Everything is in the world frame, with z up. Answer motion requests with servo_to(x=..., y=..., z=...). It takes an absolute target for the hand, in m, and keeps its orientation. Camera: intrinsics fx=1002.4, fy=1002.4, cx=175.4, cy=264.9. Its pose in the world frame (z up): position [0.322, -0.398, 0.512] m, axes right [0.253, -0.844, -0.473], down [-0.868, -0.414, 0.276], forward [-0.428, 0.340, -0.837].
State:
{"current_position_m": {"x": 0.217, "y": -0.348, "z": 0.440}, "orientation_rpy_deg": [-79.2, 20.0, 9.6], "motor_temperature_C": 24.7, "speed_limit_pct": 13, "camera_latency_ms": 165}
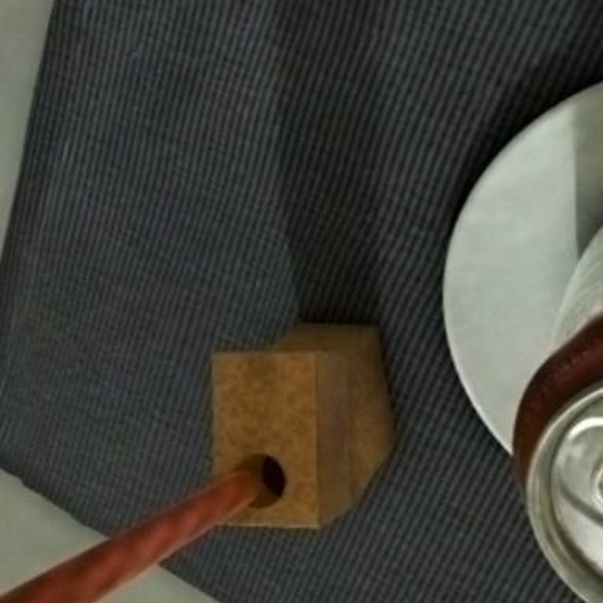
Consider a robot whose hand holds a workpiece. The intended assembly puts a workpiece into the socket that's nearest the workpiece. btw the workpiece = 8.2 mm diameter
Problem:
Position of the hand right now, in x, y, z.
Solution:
{"x": 0.217, "y": -0.348, "z": 0.440}
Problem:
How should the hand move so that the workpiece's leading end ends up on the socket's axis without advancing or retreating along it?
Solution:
servo_to(x=0.219, y=-0.349, z=0.439)
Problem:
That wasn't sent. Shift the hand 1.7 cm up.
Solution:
servo_to(x=0.217, y=-0.348, z=0.457)
